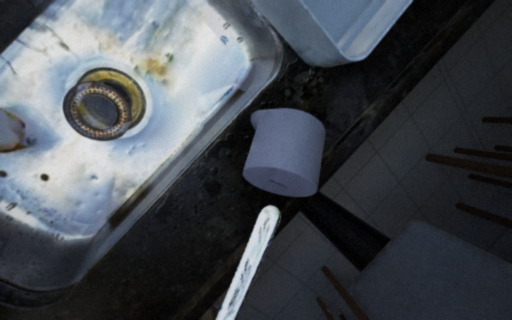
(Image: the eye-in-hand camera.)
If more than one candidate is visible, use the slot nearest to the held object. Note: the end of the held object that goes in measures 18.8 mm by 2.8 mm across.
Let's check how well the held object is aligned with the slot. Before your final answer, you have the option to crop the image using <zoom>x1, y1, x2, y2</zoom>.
<zoom>200, 140, 360, 300</zoom>
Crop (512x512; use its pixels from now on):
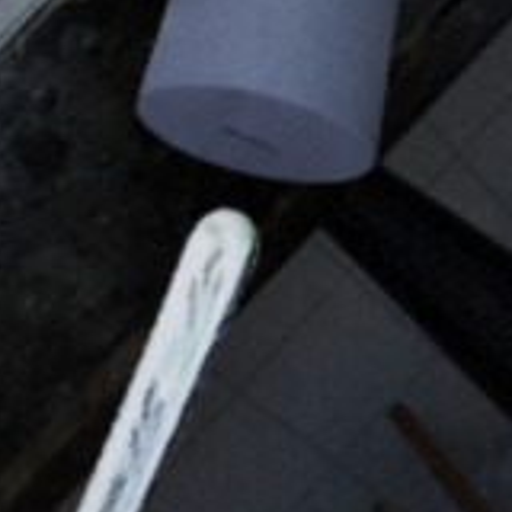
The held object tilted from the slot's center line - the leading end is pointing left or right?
right
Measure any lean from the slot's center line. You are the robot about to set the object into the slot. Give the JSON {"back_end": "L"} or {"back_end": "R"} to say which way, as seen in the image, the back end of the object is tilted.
{"back_end": "L"}
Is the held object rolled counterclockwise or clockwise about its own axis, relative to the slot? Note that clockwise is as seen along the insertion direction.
counterclockwise
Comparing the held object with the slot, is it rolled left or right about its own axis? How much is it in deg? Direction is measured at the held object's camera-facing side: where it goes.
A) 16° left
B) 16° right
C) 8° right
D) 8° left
A
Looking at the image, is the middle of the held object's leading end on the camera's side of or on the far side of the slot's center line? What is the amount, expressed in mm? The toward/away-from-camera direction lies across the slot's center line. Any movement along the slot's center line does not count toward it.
Hard to tell from this view: somewhere between 2 mm to the camera's side and 10 mm to the far side. I'd look again from closer, or from another side.
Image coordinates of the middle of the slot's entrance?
(251,140)
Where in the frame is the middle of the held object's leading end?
(239,212)
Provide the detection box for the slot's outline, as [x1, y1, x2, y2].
[222, 127, 279, 152]
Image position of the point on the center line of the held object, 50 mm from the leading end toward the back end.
(159,396)
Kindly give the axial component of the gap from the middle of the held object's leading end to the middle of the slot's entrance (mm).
21 mm
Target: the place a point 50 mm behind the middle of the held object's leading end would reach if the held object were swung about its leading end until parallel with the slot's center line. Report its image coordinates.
(194,411)
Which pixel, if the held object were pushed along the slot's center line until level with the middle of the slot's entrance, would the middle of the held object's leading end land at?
(255,141)
